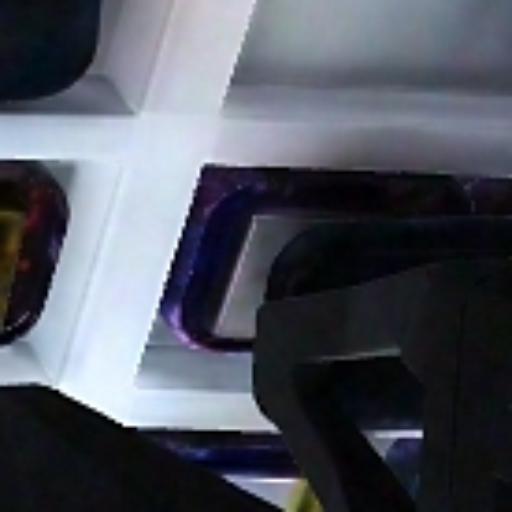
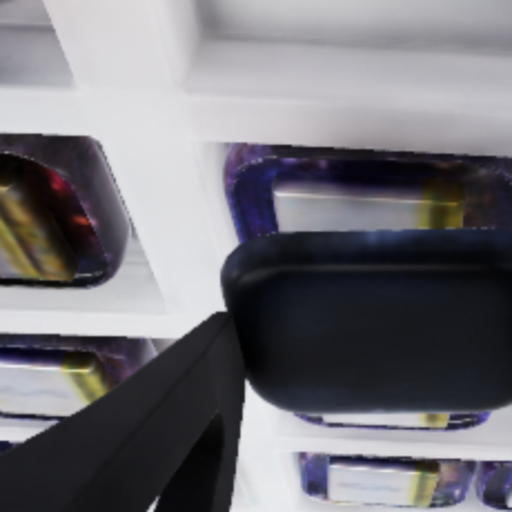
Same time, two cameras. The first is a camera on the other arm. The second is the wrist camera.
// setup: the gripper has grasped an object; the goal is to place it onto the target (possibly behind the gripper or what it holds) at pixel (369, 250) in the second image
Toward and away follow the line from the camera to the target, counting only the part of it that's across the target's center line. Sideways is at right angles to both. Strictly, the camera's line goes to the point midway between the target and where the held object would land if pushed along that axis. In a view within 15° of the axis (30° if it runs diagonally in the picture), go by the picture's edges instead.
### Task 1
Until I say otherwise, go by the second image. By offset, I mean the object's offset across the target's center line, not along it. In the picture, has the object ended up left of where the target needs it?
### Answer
No

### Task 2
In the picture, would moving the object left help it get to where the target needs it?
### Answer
Yes

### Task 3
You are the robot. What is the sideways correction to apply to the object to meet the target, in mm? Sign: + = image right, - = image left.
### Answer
-3.9 mm

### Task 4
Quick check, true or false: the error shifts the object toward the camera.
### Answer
True

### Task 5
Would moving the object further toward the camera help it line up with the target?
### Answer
No

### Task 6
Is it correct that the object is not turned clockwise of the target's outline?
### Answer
Yes

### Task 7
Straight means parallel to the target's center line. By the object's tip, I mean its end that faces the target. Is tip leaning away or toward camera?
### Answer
away

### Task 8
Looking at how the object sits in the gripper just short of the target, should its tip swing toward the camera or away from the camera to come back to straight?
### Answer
Its tip should swing 10.5° toward the camera.
